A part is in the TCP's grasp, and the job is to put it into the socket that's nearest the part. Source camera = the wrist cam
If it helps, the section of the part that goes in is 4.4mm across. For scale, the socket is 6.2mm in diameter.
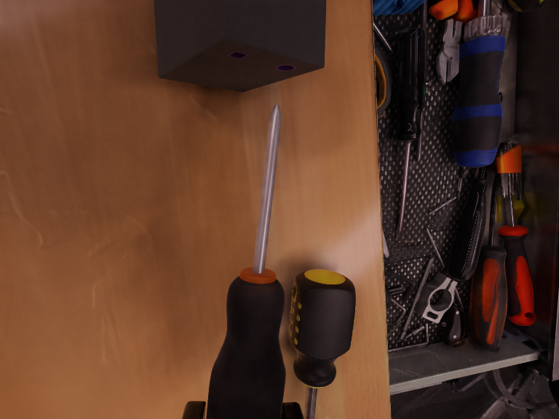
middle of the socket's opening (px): (285, 67)
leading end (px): (276, 105)
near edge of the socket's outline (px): (285, 65)
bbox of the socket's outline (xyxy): [277, 65, 293, 70]
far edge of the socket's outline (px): (285, 70)
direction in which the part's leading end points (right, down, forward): [0.11, -0.99, -0.06]
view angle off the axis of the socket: 74°
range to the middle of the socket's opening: 12.1 cm
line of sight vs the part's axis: 74°
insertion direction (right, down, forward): [0.01, -0.99, -0.17]
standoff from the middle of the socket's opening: 14.1 mm
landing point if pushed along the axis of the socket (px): (276, 63)
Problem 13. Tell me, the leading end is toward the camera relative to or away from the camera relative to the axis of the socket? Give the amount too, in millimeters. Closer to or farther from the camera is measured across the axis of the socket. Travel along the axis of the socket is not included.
toward, 5.3 mm
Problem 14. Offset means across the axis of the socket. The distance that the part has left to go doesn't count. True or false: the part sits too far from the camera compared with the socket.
False
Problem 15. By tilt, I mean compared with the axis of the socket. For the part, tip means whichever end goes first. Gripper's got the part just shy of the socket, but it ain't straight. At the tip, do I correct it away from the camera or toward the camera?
Toward
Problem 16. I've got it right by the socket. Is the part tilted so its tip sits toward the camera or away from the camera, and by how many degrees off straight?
Tip away from the camera, 7°
